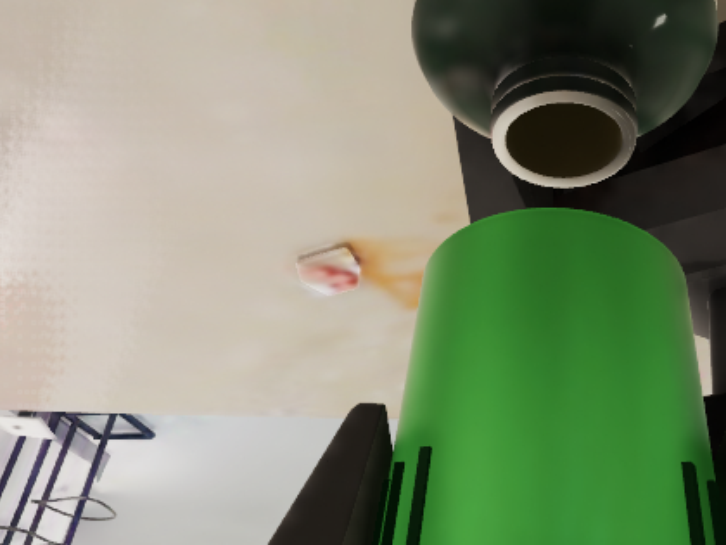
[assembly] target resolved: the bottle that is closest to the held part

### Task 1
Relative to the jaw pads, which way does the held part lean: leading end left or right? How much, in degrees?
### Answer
0°

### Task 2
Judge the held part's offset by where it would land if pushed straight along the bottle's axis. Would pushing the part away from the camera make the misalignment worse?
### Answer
No

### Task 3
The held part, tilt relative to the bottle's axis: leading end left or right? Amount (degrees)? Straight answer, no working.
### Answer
0°

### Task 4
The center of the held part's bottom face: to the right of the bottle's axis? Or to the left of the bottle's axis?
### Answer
Left

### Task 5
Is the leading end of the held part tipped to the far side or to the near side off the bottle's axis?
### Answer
Far side

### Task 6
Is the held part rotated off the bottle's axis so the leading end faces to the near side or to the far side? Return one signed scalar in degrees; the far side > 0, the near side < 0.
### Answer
+6

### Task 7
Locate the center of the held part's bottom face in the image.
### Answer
[552, 293]

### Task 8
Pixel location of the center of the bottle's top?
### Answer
[563, 145]

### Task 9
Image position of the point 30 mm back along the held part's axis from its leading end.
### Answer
[550, 518]

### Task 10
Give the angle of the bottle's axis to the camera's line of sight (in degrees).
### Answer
49°

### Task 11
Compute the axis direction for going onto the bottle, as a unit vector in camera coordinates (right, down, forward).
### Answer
[0.04, -0.74, 0.67]

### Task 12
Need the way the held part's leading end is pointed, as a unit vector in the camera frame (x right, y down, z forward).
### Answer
[0.06, -0.67, 0.74]

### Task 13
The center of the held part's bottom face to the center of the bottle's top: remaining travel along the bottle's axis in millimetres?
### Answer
32.8 mm

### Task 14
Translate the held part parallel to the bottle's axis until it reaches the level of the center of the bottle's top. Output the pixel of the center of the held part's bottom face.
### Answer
[553, 121]
